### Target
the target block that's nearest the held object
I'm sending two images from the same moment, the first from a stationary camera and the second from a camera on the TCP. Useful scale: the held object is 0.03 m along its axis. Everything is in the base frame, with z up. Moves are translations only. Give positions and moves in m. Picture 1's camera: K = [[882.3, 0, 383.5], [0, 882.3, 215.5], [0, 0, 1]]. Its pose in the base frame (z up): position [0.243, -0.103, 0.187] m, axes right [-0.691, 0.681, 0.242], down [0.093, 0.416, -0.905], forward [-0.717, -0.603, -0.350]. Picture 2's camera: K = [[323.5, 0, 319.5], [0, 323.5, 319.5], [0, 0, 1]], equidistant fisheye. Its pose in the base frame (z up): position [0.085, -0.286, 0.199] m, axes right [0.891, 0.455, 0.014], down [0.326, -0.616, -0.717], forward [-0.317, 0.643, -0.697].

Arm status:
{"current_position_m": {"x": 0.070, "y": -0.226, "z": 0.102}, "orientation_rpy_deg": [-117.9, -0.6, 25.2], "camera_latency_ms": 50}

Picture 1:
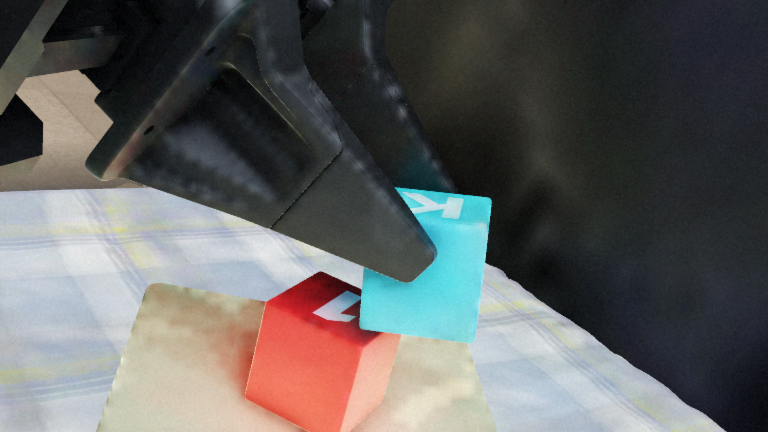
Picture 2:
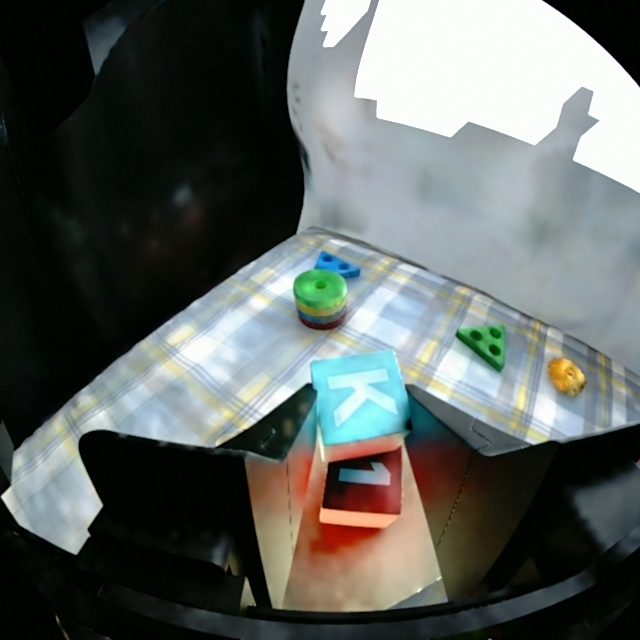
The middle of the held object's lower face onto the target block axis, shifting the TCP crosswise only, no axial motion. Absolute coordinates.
{"x": 0.083, "y": -0.244, "z": 0.102}
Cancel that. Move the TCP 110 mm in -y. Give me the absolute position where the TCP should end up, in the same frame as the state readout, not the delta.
{"x": 0.070, "y": -0.336, "z": 0.102}
